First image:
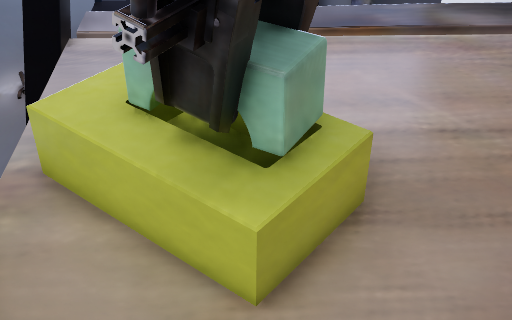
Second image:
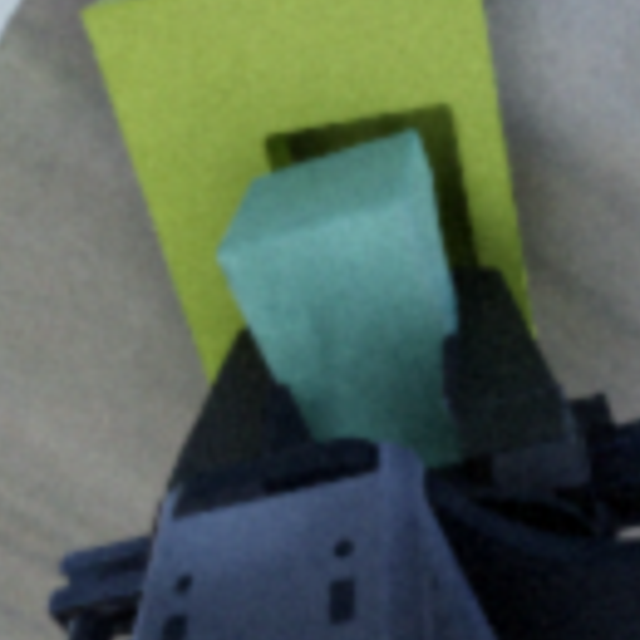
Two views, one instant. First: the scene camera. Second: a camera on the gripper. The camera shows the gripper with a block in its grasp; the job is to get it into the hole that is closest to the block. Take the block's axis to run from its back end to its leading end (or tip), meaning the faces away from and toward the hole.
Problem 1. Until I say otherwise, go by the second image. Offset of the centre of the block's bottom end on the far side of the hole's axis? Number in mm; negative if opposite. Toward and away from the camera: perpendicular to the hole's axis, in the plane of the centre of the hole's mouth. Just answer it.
2.0

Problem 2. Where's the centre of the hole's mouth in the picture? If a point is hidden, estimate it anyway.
[393, 289]

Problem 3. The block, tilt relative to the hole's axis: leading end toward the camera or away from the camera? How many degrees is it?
toward, 1°

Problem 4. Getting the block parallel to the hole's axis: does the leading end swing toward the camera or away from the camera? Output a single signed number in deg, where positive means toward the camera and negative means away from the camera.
-1

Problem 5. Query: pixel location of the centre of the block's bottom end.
[393, 306]

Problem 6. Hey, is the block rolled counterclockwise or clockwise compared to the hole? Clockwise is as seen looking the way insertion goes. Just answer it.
counterclockwise

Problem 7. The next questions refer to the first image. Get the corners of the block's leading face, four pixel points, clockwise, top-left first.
[127, 103], [177, 69], [324, 115], [282, 159]

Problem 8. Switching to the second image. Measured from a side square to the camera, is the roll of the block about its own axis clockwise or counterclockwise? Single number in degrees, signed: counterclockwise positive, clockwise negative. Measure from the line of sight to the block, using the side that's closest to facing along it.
25

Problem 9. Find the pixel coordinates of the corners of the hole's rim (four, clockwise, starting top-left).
[261, 136], [450, 101], [508, 422], [347, 445]

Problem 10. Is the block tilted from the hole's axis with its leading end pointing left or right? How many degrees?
right, 1°

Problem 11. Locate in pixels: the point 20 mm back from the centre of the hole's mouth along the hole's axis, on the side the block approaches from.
[388, 346]

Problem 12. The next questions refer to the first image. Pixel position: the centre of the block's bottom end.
[224, 109]

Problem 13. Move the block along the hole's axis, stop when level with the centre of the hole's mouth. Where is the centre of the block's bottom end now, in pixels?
[224, 115]

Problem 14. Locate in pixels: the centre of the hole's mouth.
[220, 113]

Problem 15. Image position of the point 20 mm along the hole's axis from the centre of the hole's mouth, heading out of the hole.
[219, 61]

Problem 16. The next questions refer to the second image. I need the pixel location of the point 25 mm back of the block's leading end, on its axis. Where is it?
[384, 384]

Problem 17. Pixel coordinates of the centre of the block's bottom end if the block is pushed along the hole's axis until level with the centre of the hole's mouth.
[394, 299]
